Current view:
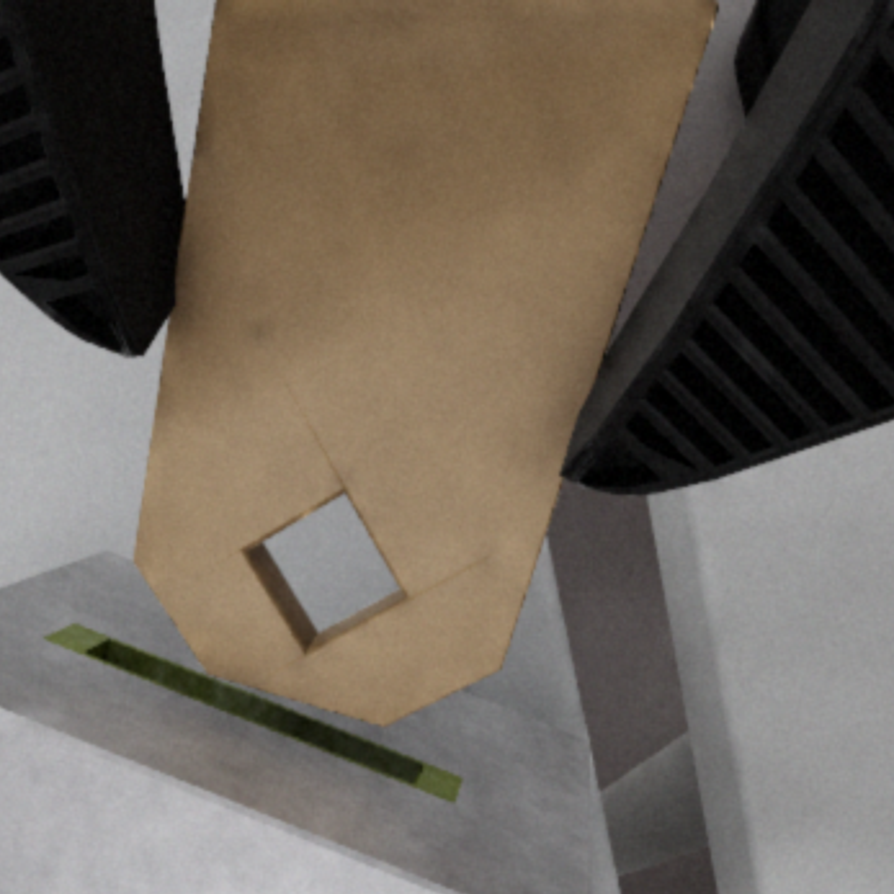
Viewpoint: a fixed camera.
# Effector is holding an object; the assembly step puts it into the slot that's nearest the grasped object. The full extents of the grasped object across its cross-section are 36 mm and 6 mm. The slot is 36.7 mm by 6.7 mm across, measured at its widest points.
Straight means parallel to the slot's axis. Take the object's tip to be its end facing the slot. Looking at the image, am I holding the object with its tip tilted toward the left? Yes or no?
No

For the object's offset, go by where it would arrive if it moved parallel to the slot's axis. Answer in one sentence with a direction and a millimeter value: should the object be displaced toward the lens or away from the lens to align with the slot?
It should be displaced 5.1 mm away from the lens.

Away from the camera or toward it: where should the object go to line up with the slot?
Away from it

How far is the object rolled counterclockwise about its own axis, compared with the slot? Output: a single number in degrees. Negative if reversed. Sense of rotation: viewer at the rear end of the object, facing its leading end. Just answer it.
3

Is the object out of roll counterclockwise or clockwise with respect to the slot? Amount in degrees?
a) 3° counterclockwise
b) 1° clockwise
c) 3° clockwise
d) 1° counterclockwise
a

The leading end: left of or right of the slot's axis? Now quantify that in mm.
right, 3.7 mm

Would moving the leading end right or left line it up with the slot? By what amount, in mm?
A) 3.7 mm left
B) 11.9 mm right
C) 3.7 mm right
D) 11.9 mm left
A

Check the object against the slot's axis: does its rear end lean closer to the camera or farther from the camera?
closer

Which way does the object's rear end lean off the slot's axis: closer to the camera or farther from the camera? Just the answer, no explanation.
closer

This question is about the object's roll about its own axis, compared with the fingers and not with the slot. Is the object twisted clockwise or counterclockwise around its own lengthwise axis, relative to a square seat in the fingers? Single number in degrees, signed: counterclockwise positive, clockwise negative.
1
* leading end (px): [301, 691]
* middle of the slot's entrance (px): [257, 709]
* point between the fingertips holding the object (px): [369, 386]
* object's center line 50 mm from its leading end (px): [438, 114]
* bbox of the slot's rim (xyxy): [83, 638, 424, 785]
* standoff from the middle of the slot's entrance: 5.2 mm
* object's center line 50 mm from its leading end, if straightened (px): [489, 138]
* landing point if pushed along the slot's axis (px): [285, 737]
